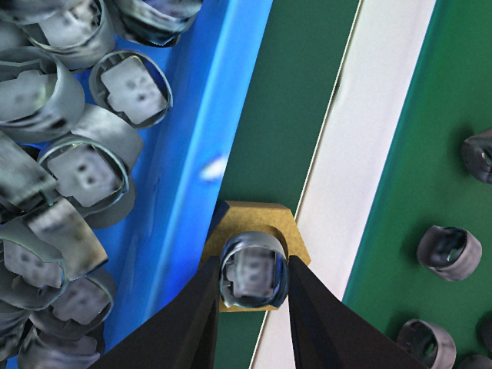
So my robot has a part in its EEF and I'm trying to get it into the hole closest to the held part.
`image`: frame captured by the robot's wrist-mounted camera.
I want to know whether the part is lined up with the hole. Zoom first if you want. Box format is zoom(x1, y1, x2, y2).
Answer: zoom(130, 110, 320, 300)
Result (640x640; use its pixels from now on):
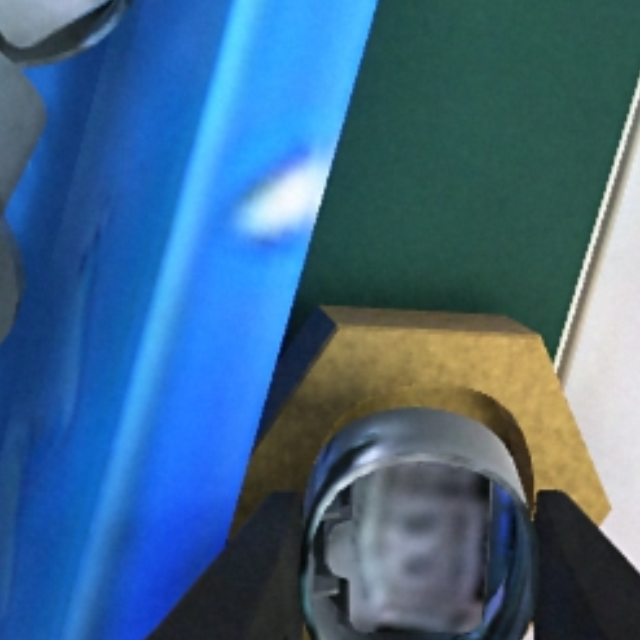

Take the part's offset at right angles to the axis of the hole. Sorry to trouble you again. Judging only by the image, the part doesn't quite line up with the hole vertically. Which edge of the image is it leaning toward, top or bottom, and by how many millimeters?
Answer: Top, 4 mm

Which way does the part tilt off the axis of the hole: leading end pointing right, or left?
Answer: right

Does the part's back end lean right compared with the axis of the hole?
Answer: no

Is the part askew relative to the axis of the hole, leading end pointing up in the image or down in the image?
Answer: up

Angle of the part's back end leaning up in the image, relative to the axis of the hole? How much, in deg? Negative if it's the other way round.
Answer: -5

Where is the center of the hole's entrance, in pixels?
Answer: (423, 509)

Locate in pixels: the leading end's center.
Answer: (412, 520)

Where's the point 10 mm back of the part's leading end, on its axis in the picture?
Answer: (418, 565)

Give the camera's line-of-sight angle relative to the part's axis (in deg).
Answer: 28 degrees

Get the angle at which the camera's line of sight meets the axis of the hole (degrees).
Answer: 27 degrees

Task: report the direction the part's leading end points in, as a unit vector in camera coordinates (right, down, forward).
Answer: [-0.04, -0.23, 0.97]

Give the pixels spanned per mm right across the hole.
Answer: 7.6

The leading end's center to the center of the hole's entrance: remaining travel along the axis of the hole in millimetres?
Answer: 12 mm

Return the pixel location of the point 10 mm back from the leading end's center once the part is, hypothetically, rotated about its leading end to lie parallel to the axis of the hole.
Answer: (437, 556)

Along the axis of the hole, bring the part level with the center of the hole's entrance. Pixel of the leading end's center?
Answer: (388, 485)

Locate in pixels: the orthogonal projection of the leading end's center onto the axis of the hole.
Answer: (450, 546)

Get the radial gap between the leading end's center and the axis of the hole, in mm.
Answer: 6 mm
